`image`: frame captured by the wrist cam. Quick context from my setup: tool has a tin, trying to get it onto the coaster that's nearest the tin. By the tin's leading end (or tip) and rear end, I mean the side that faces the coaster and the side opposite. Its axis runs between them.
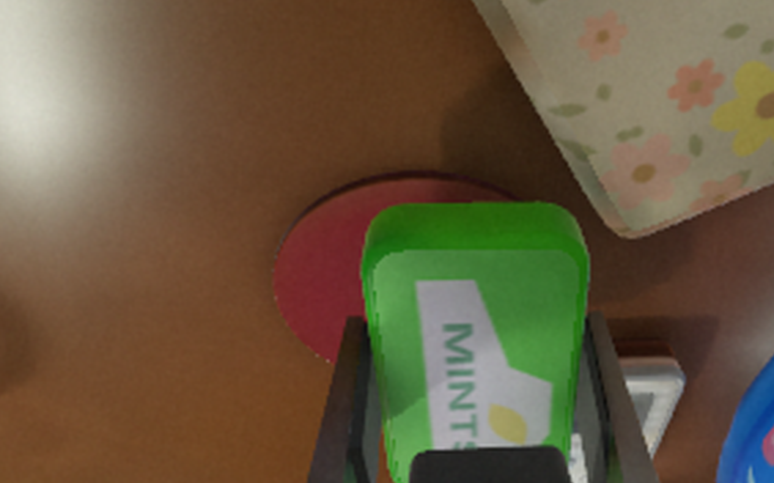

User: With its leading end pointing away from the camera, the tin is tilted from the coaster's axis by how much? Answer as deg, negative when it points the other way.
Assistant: +14
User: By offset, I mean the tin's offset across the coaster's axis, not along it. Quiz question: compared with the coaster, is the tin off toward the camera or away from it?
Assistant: Toward it
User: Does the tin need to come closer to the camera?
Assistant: No.
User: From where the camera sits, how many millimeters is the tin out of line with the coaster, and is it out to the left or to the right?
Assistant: 14.2 mm, to the right
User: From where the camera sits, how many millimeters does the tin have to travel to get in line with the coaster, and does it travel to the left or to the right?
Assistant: 14.2 mm, to the left
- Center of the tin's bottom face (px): (476, 340)
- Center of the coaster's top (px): (426, 300)
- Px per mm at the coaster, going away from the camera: 2.2
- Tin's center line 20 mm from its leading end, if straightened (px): (480, 399)
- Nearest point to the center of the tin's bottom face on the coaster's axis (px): (427, 368)
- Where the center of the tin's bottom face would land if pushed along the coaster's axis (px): (471, 272)
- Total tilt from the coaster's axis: 14°
